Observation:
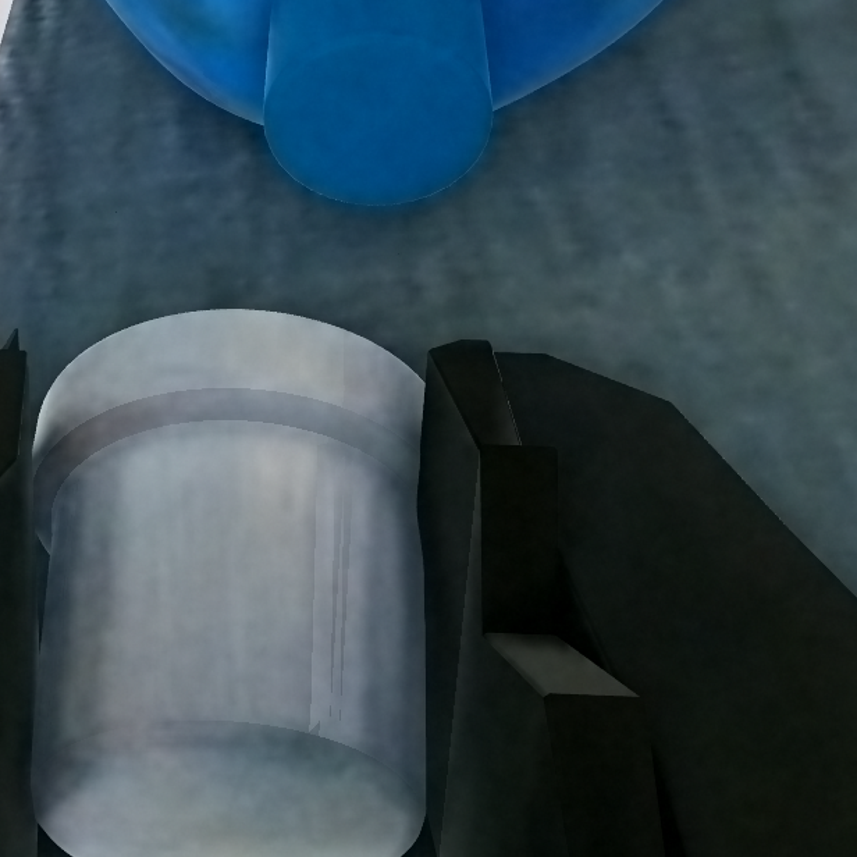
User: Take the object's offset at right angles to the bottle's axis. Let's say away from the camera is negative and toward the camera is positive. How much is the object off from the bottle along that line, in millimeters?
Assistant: -9.4 mm
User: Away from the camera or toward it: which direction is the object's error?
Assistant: Away from the camera.
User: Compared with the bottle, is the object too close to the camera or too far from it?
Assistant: Too far
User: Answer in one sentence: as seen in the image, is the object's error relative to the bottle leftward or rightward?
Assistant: Its error is leftward.
